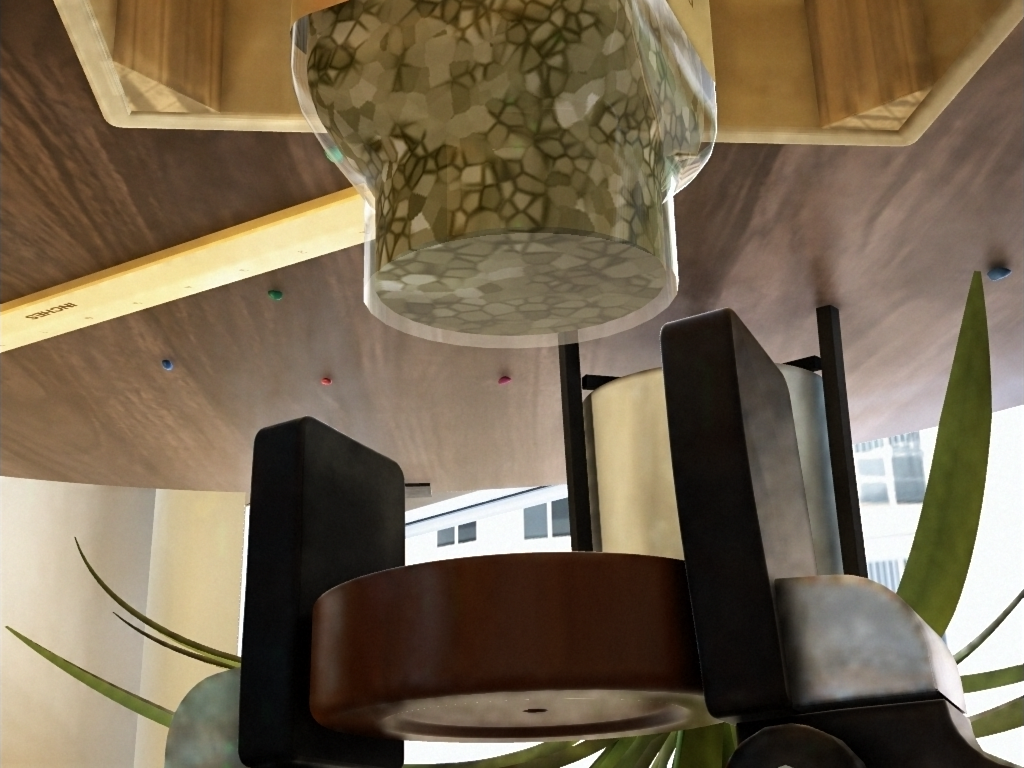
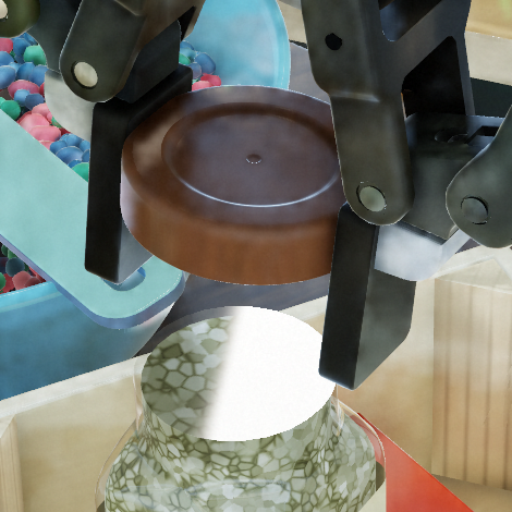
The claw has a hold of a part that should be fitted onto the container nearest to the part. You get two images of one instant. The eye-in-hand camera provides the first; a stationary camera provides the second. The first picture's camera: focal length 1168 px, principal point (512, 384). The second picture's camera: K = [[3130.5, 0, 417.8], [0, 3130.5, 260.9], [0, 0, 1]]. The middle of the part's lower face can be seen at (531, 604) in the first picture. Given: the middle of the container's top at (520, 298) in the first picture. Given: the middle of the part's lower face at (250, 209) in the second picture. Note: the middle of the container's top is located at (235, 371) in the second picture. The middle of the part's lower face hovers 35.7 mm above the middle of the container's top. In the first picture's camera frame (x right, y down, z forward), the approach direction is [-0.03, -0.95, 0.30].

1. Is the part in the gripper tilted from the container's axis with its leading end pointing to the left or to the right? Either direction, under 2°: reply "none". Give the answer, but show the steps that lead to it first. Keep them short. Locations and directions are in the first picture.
Leading end at (531, 604)
10 mm back along its center line: (535, 703)
If it were straight, that would be at (535, 703)
The difference has a component of 0.2 px to the left
At about 9.88 px/mm, that's 0.2 / 9.88 = 0.0 mm
Its rear end leans asin(0.0 / 10) = 0° that way
Final answer: none
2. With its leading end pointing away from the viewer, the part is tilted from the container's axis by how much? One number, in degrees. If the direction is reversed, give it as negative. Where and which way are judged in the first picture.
+6
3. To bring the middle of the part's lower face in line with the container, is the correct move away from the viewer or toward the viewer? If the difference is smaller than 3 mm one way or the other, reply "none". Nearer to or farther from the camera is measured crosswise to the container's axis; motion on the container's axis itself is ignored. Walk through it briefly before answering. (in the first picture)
The first picture: leading end at (531, 604), container at (520, 298)
The second picture: leading end at (250, 209), container at (235, 371)
Let g be the gap along the axis, d the offset away from the first picture's camera, and s the offset to the right in the first picture
s ≈ 0.2 mm
In the first picture it looks 31.8 mm out along the axis: 0.93 g + 0.37 d = 31.8
In the second picture it looks 3.6 mm across the axis (right is positive): -0.86 d + 0.51 s = 3.6
Solving: g = 35.8 mm, d = -4.1 mm
Final answer: away
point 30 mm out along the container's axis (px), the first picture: (528, 555)
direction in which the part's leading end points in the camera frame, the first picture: [-0.02, -0.92, 0.39]
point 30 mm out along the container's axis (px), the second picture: (230, 242)
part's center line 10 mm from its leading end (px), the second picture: (254, 162)
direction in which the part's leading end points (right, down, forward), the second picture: [-0.09, 0.80, 0.59]
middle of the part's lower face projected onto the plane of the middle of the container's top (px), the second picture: (254, 363)
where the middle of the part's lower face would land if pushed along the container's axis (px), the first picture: (521, 285)
